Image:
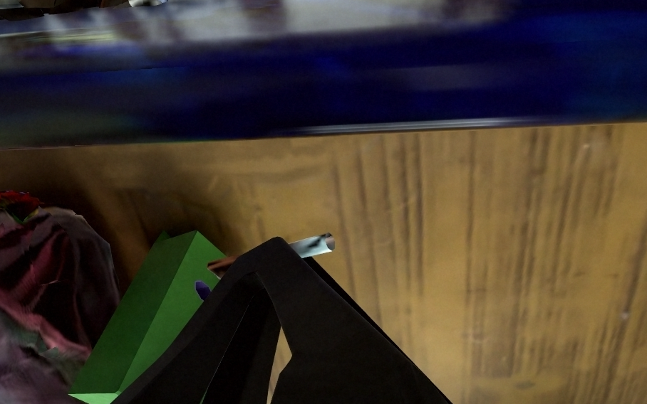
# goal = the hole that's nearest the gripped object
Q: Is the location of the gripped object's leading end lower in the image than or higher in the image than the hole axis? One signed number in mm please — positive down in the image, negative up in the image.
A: -5.5
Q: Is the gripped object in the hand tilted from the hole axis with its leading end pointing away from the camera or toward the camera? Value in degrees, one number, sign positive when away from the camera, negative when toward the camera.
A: -1
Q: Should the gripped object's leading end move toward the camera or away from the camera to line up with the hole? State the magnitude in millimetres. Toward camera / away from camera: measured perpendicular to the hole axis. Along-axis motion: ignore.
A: away, 3.0 mm
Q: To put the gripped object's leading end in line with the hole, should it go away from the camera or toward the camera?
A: away
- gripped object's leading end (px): [211, 272]
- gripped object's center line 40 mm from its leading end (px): [324, 243]
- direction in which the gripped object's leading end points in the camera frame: [-0.83, 0.25, 0.50]
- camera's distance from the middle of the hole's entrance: 13.4 cm
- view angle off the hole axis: 42°
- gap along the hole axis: 7.7 mm
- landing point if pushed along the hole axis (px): [194, 276]
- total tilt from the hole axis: 1°
